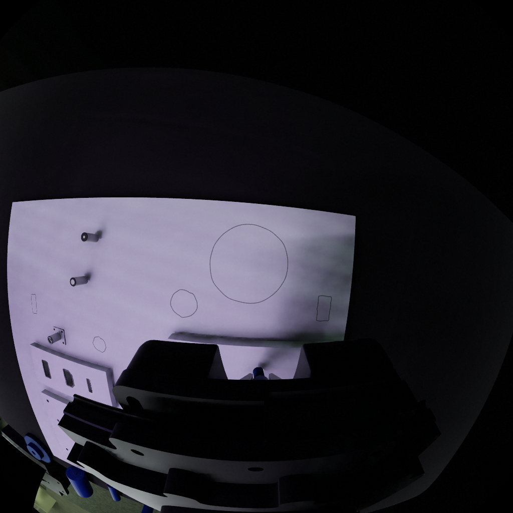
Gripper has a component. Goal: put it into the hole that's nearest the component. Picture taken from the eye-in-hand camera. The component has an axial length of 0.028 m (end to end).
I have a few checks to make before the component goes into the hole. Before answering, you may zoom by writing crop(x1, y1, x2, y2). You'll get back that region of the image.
crop(210, 340, 310, 440)
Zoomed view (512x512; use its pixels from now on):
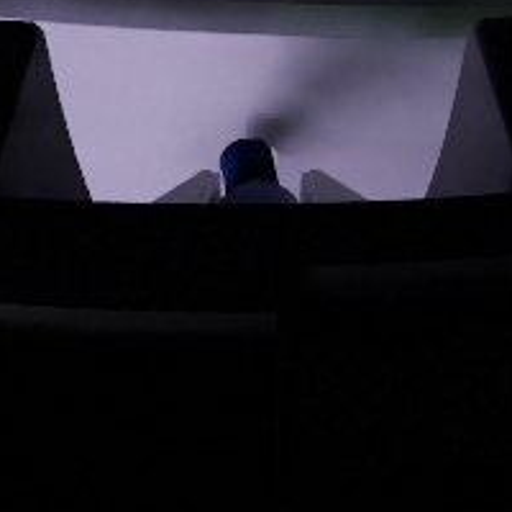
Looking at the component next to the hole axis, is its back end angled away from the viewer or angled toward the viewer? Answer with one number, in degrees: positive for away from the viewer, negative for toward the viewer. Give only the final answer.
-4
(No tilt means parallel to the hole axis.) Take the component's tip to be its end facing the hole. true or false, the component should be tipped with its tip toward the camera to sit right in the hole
true
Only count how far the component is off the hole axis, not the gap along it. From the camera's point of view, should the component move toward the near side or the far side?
Toward the far side.
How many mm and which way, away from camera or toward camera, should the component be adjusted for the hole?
3.3 mm away from the camera.
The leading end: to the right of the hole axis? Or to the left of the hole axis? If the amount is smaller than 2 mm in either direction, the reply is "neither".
neither
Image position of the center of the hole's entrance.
(248, 162)
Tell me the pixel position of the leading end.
(247, 160)
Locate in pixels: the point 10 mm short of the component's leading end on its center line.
(252, 188)
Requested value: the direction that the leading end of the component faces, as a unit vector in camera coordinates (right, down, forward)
[-0.07, 0.07, 1.00]
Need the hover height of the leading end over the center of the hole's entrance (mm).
5.2
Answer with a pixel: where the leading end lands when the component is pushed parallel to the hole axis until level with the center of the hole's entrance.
(244, 145)
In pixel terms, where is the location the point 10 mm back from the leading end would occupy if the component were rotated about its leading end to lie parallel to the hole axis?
(252, 192)
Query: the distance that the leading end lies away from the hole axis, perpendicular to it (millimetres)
3.3
